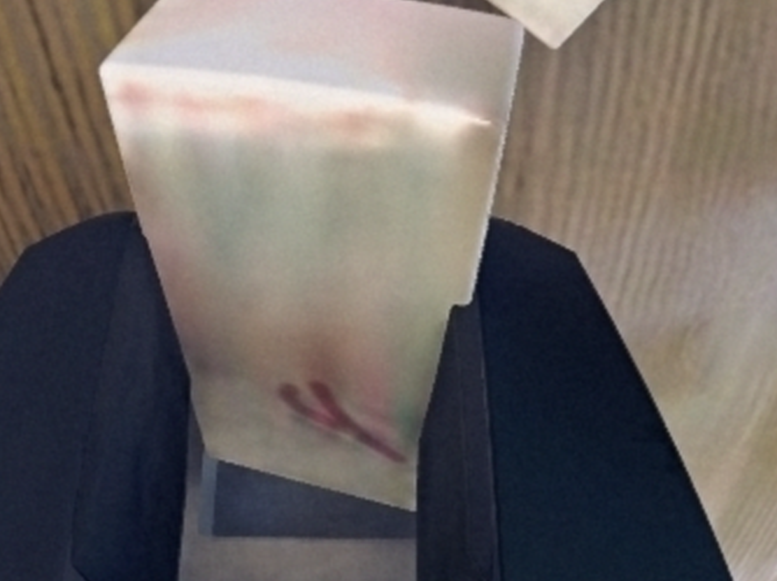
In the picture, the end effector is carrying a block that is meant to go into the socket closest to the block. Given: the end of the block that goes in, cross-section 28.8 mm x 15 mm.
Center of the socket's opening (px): [324, 471]
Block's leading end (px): [326, 437]
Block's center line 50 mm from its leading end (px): [322, 130]
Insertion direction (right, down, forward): [0.03, 0.46, 0.89]
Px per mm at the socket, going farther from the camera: 6.8
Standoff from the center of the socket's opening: 2 mm
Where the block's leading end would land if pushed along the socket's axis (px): [326, 444]
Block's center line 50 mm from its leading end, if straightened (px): [333, 142]
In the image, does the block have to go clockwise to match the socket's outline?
No.
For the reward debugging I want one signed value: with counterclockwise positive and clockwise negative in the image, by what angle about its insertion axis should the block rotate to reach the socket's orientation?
16°
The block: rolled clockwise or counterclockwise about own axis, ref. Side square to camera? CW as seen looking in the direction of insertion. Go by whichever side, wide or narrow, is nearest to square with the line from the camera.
Clockwise
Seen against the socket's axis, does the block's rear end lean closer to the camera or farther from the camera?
Farther
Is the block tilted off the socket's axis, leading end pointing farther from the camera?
No
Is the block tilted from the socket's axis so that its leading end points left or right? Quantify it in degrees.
Right, 1°
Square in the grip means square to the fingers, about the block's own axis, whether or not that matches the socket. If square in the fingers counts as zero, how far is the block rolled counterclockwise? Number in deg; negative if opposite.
-15
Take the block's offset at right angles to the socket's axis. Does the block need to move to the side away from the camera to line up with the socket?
No
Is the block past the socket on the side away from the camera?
Yes
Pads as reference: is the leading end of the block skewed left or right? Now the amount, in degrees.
0°
